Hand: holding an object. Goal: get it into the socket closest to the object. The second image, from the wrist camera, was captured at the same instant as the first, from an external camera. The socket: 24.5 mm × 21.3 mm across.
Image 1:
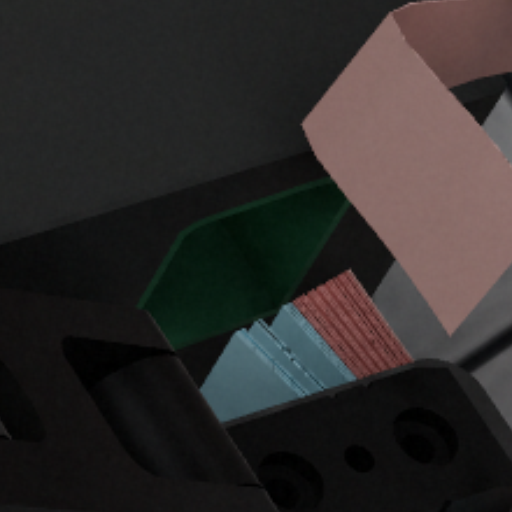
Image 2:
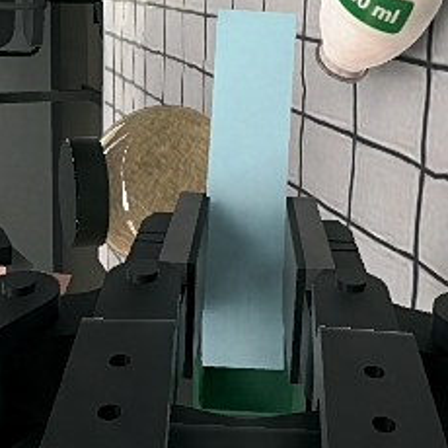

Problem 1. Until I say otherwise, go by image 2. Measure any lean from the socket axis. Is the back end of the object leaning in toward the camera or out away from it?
away

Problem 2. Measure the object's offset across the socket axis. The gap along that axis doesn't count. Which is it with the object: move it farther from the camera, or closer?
Move it farther from the camera, 5.3 mm.

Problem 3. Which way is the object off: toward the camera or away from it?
Toward the camera, 5.3 mm.

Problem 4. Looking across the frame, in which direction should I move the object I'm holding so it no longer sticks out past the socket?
To the right.
